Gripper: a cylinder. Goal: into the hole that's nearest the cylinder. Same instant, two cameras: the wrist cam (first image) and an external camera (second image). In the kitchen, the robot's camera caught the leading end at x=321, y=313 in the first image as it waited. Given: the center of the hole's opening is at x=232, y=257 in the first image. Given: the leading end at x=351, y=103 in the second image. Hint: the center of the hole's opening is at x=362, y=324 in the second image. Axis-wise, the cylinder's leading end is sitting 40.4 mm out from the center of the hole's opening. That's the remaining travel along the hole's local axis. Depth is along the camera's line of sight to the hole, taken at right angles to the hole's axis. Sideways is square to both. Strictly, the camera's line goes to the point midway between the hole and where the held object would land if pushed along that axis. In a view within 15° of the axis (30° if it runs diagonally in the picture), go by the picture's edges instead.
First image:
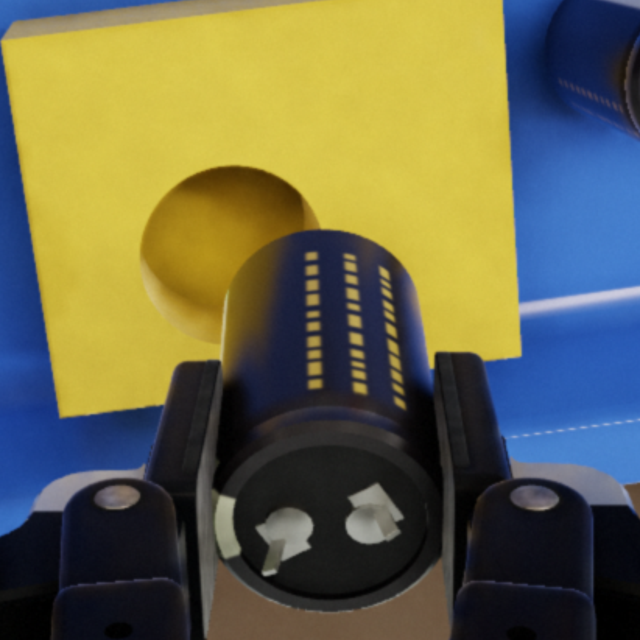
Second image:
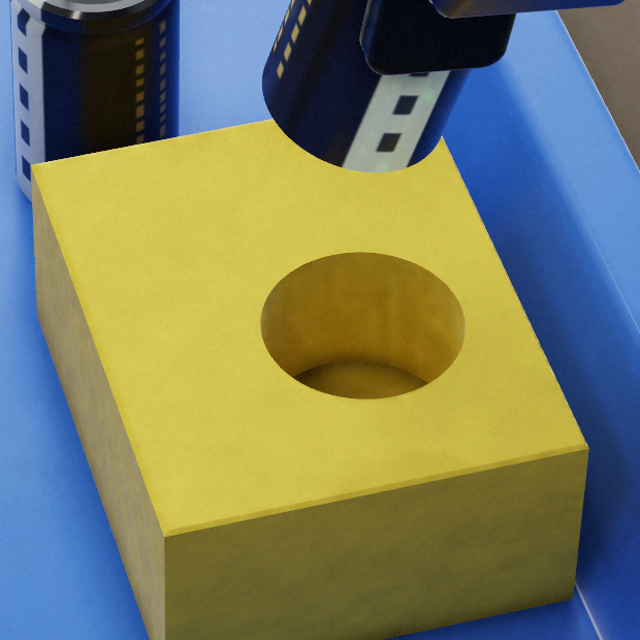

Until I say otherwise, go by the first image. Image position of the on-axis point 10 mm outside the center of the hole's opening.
x=237, y=271
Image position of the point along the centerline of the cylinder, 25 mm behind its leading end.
x=324, y=403
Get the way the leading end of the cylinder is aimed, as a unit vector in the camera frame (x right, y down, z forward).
[0.05, -0.50, 0.86]
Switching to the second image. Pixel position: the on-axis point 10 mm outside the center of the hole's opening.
x=364, y=282
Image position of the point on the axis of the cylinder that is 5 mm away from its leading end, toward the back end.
x=360, y=83
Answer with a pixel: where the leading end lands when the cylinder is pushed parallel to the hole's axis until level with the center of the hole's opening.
x=344, y=281
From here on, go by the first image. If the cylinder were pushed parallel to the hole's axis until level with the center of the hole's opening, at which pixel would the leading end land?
x=288, y=250
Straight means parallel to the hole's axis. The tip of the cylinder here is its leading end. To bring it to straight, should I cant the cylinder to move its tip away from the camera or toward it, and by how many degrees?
Tip away from the camera, 10°
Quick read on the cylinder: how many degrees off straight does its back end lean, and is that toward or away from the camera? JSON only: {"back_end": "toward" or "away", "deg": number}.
{"back_end": "away", "deg": 10}
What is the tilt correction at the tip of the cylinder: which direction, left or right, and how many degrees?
Left, 12°
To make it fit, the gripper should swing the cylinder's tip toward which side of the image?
Left
